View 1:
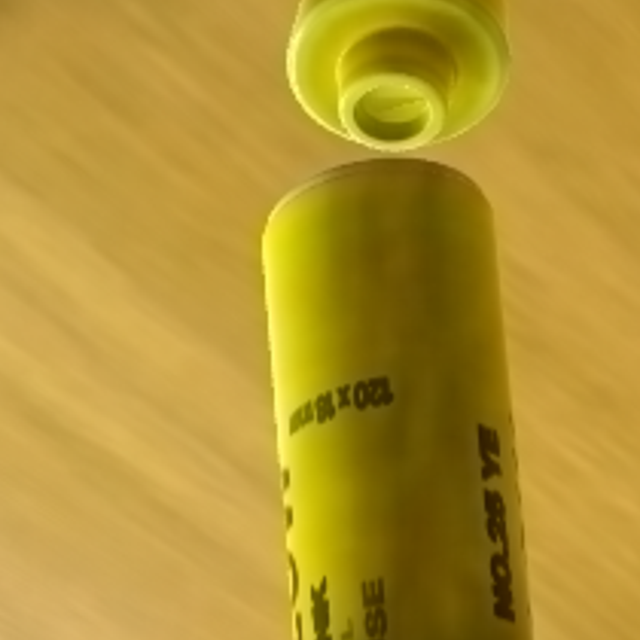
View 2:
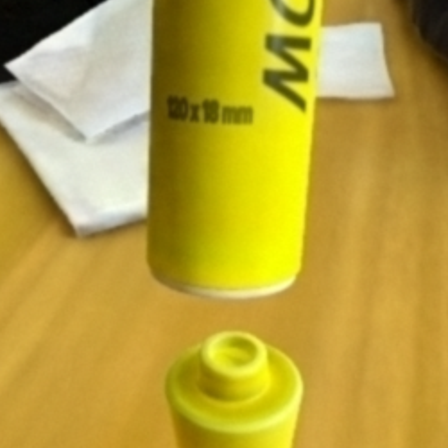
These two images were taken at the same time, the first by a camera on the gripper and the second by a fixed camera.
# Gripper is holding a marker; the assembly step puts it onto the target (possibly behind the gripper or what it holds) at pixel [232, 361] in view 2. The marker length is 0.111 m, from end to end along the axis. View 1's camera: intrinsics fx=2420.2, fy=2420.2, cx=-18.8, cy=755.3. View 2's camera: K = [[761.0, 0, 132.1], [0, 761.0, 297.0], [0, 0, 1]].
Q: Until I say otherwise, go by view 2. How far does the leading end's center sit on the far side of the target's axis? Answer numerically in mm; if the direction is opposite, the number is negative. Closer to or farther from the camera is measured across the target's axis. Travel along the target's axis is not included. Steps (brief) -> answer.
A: View 2: leading end at (221, 272), target at (232, 361)
View 1: leading end at (376, 217), target at (394, 98)
Let g be the gap along the axis, d the offset away from view 2's camera, and s the offset to the right in view 2
s ≈ -1.3 mm
In view 2 it looks 10.6 mm out along the axis: 0.76 g + 0.65 d + 0.01 s = 10.6
In view 1 it looks -0.5 mm across the axis (right is positive): 0.81 d - 0.58 s = -0.5
Solving: g = 15.3 mm, d = -1.5 mm
So: -1.5

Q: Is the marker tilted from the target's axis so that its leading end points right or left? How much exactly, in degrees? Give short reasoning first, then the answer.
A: Leading end at (221, 272)
20 mm back along its center line: (231, 102)
If it were straight, that would be at (219, 115)
The difference has a component of 12.0 px right
At about 9.37 px/mm, that's 12.0 / 9.37 = 1.3 mm
Its back end leans asin(1.3 / 20) = 4° that way, so its leading end points left
So: 4 degrees left

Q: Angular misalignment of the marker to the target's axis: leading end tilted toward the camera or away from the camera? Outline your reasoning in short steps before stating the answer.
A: If it were straight, the marker would be seen about 56° from end-on
It's seen about 70° from end-on
Its back end leans 70 - 56 = 14° away from the camera, so its leading end points toward the camera
So: Toward

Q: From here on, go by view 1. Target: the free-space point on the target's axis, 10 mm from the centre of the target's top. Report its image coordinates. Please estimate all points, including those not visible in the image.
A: (385, 186)

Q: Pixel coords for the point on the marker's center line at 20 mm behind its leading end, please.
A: (395, 442)

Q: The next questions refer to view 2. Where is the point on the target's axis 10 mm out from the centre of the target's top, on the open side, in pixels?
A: (232, 300)

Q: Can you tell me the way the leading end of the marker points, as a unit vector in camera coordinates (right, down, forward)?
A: [-0.01, 0.92, 0.38]

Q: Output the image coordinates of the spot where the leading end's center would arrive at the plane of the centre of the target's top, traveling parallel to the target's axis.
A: (222, 368)

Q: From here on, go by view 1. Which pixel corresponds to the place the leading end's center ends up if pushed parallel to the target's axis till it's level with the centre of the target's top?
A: (390, 80)

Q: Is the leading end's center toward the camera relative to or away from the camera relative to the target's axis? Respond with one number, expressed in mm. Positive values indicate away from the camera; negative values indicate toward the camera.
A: -1.9

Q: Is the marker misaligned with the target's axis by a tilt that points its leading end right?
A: No

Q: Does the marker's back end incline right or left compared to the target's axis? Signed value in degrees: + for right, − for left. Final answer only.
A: 9

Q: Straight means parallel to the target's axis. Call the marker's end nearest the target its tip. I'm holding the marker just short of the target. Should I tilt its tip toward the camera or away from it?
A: Away from the camera.
